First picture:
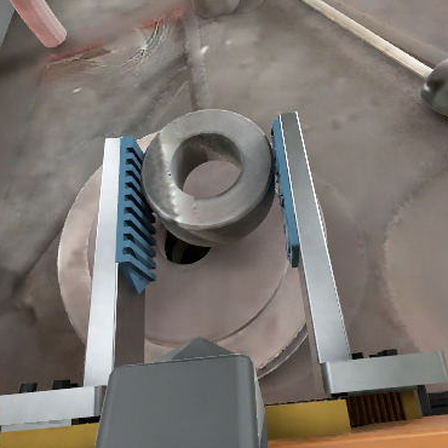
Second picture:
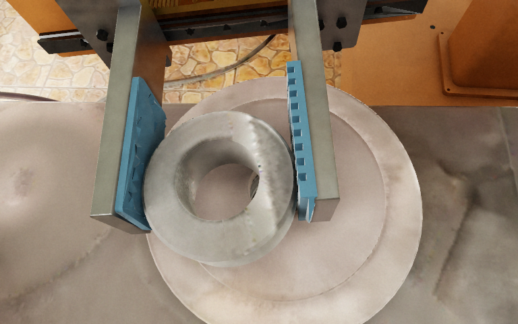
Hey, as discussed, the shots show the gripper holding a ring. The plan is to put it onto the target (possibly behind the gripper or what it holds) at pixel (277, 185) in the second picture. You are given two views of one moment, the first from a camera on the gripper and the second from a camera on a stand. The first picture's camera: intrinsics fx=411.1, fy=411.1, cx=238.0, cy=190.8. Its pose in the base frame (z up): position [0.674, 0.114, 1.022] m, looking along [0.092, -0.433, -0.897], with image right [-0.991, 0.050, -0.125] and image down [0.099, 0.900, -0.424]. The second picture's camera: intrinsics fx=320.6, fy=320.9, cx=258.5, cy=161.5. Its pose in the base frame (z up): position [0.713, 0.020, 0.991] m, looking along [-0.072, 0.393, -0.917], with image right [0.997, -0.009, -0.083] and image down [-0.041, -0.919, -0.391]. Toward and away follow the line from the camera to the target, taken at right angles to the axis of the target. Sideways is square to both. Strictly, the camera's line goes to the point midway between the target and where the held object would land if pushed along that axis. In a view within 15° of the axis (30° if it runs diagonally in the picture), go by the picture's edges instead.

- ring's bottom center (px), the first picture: [214, 188]
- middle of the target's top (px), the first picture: [185, 236]
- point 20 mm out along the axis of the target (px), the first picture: [171, 217]
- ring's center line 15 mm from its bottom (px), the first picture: [207, 168]
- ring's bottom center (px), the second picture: [230, 196]
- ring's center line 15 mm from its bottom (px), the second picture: [220, 181]
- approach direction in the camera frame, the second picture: [0.08, 0.39, 0.92]
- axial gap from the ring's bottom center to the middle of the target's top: 19.0 mm
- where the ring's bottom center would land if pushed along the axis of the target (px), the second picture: [238, 211]
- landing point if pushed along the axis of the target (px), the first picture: [223, 209]
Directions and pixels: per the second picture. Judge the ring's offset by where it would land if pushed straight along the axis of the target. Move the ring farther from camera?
Yes
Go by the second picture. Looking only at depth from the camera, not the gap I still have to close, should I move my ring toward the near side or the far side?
Toward the far side.
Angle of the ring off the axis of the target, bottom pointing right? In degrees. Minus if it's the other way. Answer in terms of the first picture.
-1
